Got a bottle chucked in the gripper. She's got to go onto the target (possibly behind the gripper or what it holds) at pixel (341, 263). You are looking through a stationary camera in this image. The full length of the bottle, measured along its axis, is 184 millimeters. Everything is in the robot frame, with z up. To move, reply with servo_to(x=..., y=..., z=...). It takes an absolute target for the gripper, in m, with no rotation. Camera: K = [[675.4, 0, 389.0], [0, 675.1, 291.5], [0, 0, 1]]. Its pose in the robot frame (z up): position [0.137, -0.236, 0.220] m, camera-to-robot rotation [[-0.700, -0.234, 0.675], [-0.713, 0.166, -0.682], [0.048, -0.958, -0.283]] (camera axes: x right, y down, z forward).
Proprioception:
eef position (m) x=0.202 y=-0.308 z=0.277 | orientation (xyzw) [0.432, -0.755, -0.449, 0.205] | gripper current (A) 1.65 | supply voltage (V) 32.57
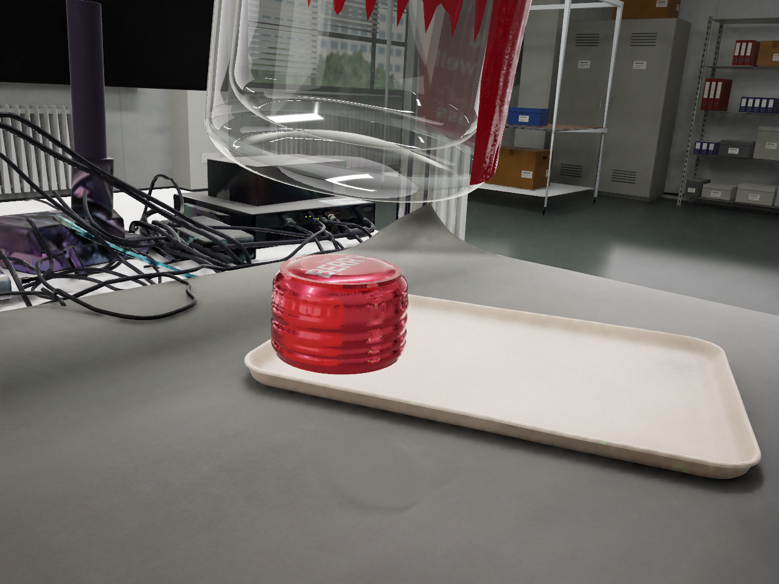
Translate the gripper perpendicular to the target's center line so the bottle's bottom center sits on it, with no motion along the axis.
servo_to(x=0.206, y=-0.311, z=0.277)

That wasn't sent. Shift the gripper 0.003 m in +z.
servo_to(x=0.202, y=-0.308, z=0.280)
